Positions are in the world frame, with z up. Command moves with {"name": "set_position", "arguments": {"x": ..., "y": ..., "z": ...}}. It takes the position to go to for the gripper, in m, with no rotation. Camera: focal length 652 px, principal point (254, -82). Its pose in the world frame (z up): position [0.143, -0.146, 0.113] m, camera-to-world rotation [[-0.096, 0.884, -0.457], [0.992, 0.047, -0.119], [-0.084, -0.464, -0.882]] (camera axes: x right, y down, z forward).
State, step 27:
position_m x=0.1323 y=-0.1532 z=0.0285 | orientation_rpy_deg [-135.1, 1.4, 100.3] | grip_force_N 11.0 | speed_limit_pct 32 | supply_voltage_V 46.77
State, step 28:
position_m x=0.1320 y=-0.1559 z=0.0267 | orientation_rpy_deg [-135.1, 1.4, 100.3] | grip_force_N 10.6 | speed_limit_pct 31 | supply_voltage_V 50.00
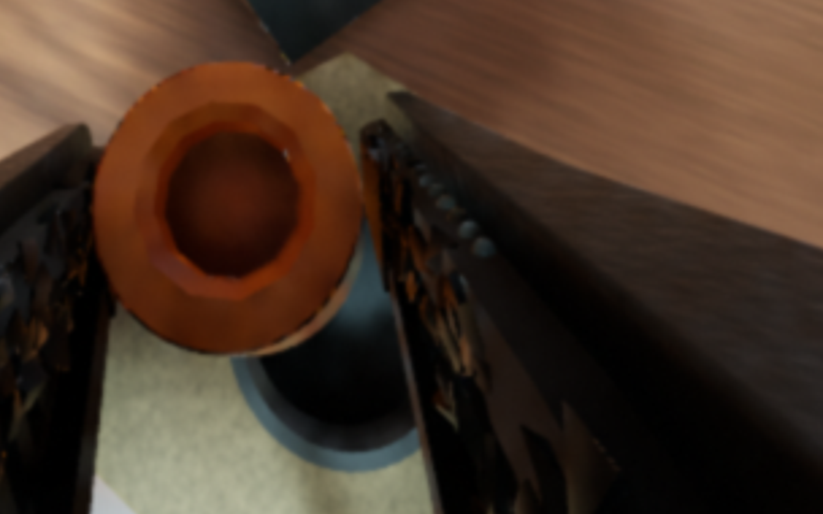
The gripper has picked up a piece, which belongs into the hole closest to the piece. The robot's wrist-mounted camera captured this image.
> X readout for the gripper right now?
0.1320

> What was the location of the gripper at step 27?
x=0.1323 y=-0.1532 z=0.0285

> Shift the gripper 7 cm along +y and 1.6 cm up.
{"name": "set_position", "arguments": {"x": 0.1320, "y": -0.0859, "z": 0.0427}}
